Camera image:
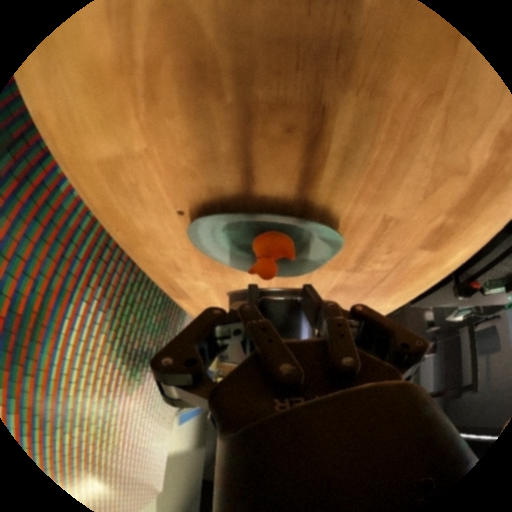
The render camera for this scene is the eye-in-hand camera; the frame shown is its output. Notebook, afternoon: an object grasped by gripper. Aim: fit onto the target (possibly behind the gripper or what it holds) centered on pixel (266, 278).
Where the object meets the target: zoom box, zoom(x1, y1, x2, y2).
zoom(220, 220, 340, 340)
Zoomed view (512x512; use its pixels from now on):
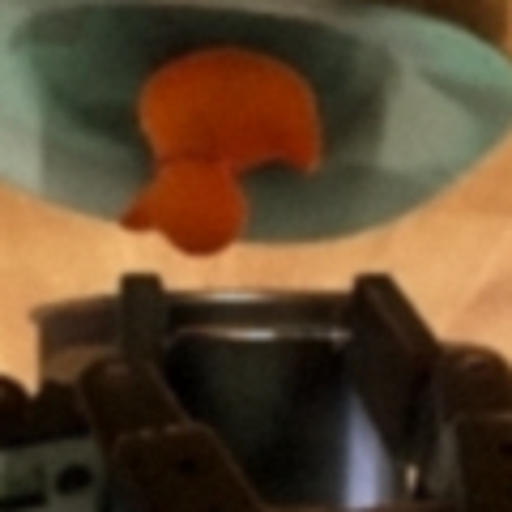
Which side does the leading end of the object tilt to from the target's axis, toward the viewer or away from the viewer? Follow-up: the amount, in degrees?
toward, 14°
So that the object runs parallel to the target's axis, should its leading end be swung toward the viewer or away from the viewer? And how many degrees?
away, 14°
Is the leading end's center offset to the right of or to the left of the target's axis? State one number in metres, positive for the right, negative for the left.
0.008
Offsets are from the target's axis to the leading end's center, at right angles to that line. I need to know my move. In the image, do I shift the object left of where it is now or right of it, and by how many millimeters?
Left of it, 8 mm
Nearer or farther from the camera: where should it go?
nearer
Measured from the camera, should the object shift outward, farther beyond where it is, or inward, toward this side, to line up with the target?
Inward
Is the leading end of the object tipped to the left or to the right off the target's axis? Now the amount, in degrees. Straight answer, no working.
left, 6°
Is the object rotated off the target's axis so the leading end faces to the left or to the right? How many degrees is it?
left, 6°
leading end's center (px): [221, 314]
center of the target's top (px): [196, 248]
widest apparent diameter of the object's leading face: 387 px
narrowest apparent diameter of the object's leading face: 46 px
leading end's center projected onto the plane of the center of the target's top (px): [225, 265]
